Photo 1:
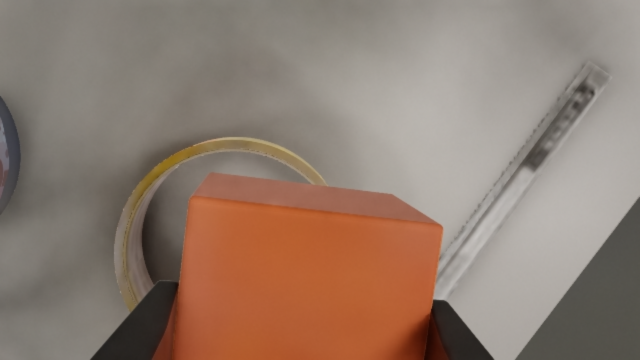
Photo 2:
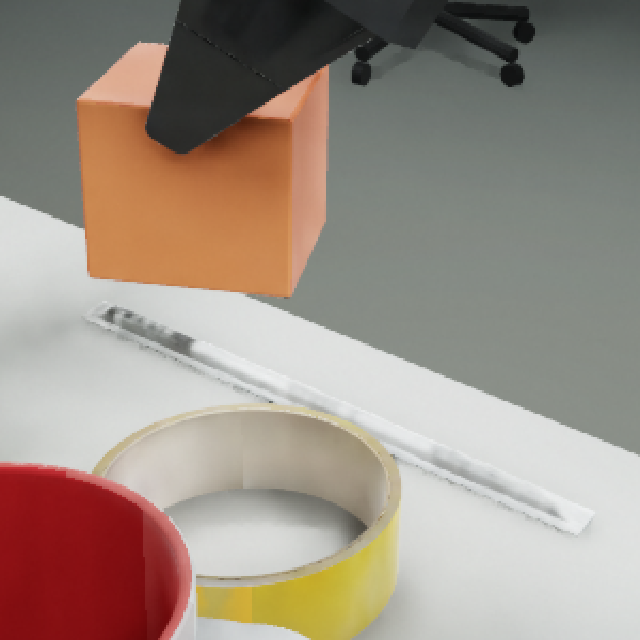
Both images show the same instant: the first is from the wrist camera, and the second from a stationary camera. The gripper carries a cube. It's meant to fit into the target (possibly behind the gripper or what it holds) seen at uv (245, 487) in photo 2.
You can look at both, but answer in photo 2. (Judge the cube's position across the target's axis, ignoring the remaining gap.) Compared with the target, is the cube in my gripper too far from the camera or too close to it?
It's too far from the camera.
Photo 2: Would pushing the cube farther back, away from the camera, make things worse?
Yes
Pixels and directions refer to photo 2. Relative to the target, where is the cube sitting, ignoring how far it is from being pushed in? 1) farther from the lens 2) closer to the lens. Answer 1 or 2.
1
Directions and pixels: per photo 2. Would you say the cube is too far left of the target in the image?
Yes
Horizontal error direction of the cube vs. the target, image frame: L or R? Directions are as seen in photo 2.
L
